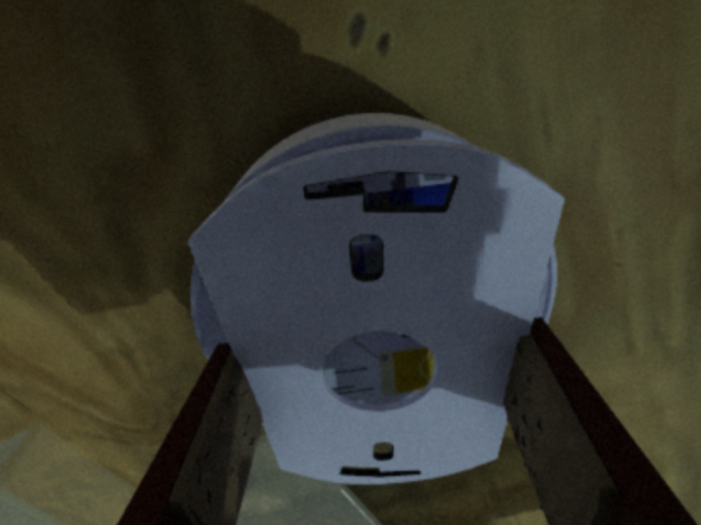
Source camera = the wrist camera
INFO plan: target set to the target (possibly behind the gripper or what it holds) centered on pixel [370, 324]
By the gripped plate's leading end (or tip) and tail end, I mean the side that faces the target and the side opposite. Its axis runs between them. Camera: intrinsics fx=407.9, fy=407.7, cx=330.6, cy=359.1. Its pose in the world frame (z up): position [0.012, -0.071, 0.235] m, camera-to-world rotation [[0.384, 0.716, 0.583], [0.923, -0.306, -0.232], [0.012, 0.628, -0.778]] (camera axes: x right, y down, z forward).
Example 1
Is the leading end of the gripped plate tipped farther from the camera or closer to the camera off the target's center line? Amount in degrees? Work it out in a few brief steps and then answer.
If it were straight, the gripped plate would be seen about 41° from end-on
It's seen about 46° from end-on
Its tail end leans 46 - 41 = 5° farther from the camera, so its leading end points closer to the camera
So: 5° closer

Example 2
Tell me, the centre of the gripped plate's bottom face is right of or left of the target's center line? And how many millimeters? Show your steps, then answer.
Leading end at (376, 369), target at (370, 324)
Gap along the axis ≈ 24.0 mm
Pushed straight on, it lands at (367, 312)
Its miss has a component of 1.4 px left
Scale that way ≈ 3.67 px/mm
Offset = 1.4 / 3.67 = 0.4 mm
So: 0.4 mm left

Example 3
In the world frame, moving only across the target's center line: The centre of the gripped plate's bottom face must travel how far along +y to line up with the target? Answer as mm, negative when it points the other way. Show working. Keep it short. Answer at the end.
Move right ≈ 0.4 mm, along [0.21, 0.98, 0.00]
Move farther from the camera ≈ 4.1 mm, along [0.98, -0.21, 0.00]
y: 0.4 × 0.98 + 4.1 × -0.21 = -0.5 mm
So: -0.5

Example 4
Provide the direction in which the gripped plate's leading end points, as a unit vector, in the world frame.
[-0.07, 0.09, -0.99]

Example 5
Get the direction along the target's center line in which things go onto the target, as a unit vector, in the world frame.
[0.00, 0.00, -1.00]

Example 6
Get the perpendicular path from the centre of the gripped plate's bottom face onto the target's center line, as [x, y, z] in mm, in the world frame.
[4.1, -0.5, 0.0]

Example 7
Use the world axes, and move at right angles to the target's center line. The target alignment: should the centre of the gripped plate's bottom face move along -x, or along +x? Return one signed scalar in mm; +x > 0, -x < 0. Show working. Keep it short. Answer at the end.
Move right ≈ 0.4 mm, along [0.21, 0.98, 0.00]
Move farther from the camera ≈ 4.1 mm, along [0.98, -0.21, 0.00]
x: 0.4 × 0.21 + 4.1 × 0.98 = 4.1 mm
So: +4.1

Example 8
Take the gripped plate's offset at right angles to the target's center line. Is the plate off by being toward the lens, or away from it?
Toward the lens, 4.1 mm.

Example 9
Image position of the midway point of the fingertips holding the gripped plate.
(375, 374)

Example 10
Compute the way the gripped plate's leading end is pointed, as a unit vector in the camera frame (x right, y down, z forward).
[0.05, -0.70, 0.71]

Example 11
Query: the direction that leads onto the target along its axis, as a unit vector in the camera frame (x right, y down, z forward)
[-0.01, -0.63, 0.78]
